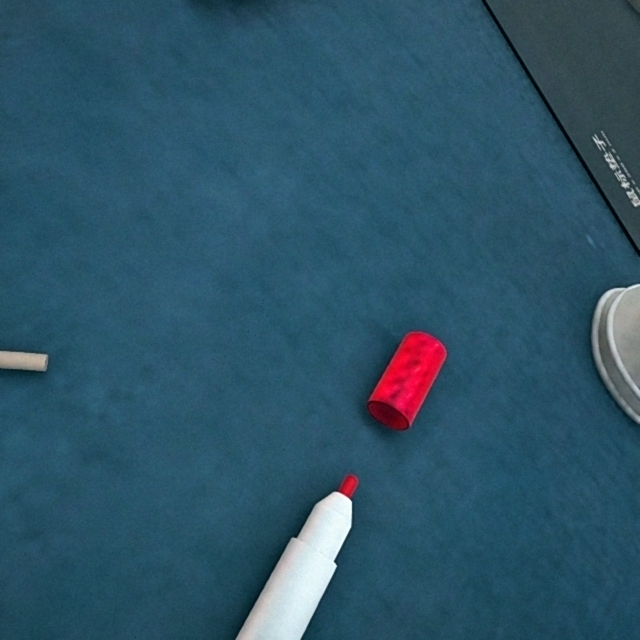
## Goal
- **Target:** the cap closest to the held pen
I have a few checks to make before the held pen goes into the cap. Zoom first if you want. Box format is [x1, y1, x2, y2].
[240, 340, 490, 590]
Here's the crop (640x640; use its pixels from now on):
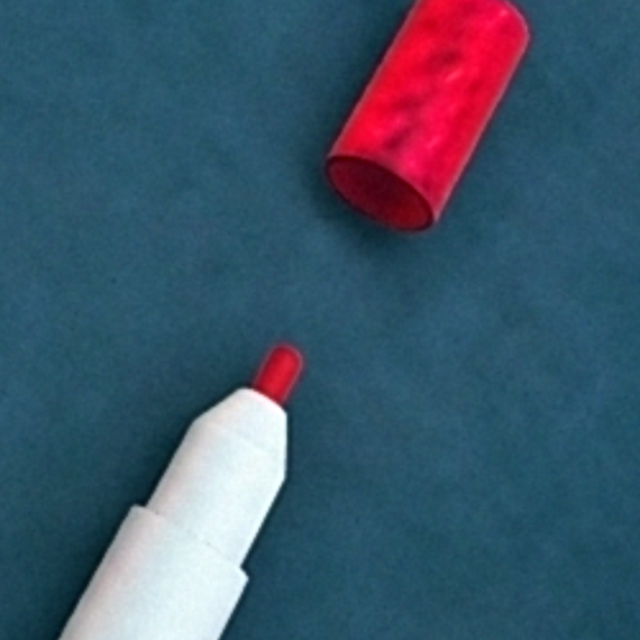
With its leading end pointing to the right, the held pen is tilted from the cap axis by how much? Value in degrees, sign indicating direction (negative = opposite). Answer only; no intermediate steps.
-1
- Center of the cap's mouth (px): (377, 195)
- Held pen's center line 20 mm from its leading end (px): (208, 507)
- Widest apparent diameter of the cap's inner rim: 110 px
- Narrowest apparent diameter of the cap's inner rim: 45 px
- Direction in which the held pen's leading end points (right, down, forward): [0.49, -0.72, 0.49]
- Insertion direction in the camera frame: [0.50, -0.71, 0.50]
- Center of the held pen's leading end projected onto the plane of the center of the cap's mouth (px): (376, 193)
